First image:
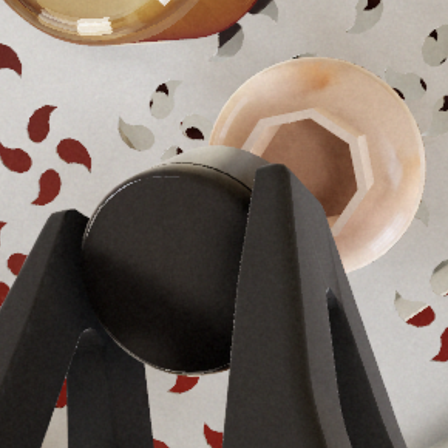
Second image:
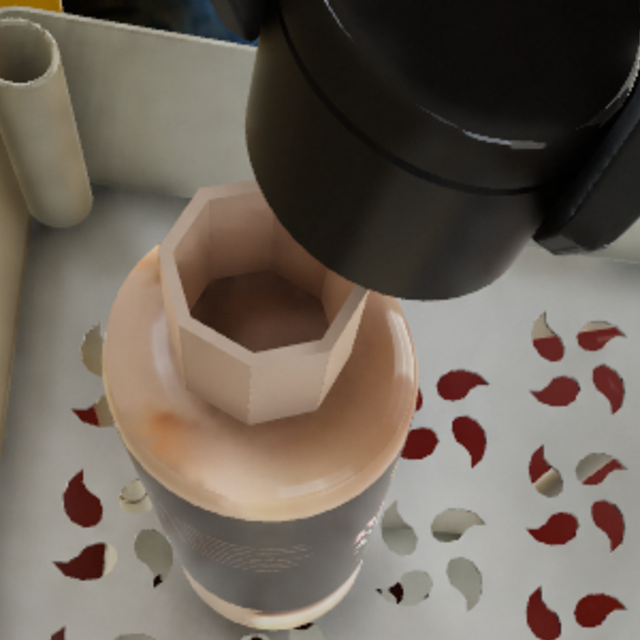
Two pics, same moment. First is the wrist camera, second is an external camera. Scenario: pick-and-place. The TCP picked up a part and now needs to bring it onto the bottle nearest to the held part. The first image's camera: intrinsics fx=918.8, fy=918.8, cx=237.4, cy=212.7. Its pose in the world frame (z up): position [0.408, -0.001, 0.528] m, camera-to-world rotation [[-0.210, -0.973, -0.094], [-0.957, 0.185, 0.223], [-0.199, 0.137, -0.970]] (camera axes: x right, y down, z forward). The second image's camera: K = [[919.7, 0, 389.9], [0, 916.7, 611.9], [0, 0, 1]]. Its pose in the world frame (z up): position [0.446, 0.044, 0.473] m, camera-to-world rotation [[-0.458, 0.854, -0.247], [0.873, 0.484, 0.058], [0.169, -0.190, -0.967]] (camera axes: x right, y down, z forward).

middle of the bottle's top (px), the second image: [265, 268]
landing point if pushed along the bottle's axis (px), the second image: [366, 277]
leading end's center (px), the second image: [398, 157]
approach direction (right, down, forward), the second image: [-0.17, 0.19, 0.97]
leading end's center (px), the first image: [222, 238]
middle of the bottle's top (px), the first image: [298, 177]
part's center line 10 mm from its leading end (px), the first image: [196, 259]
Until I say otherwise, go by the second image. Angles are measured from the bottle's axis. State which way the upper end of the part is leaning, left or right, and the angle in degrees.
Right, 9.6 degrees
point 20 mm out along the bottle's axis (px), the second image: [274, 134]
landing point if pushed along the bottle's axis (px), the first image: [248, 219]
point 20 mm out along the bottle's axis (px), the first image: [278, 192]
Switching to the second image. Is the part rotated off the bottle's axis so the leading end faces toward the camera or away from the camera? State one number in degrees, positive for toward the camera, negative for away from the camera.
1.7
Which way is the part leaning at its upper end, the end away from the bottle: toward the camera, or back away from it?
Back away from it
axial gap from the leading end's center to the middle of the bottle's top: 18.9 mm
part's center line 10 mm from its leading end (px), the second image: [443, 72]
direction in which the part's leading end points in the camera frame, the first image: [0.32, -0.24, 0.92]
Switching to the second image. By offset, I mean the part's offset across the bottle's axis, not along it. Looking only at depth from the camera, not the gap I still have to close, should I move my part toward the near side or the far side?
Toward the near side.
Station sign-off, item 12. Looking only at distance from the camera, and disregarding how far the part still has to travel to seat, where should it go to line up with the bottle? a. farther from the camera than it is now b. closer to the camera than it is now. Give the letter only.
b
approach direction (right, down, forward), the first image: [0.20, -0.14, 0.97]
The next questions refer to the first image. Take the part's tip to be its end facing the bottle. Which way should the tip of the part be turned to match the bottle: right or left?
Left
